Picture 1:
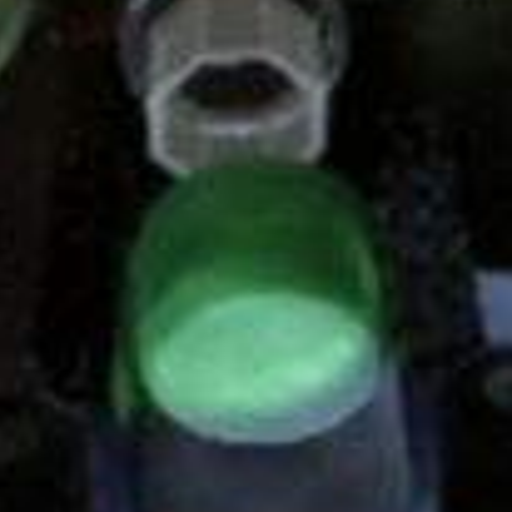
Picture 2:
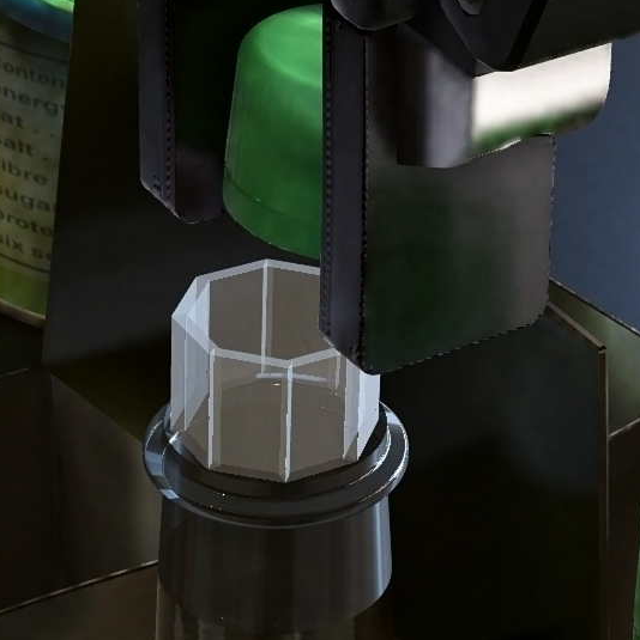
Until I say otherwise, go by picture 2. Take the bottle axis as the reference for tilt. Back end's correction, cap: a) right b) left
b
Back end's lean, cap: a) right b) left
a
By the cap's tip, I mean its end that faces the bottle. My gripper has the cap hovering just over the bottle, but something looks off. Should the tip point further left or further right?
Further right.
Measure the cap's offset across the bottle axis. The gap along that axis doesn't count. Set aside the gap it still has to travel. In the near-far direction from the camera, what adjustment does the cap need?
Move it nearer the camera.
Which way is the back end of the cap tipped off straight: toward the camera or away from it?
The back end is tipped away from the camera.
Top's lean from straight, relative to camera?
3.2° away from the camera.
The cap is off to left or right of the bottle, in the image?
Right
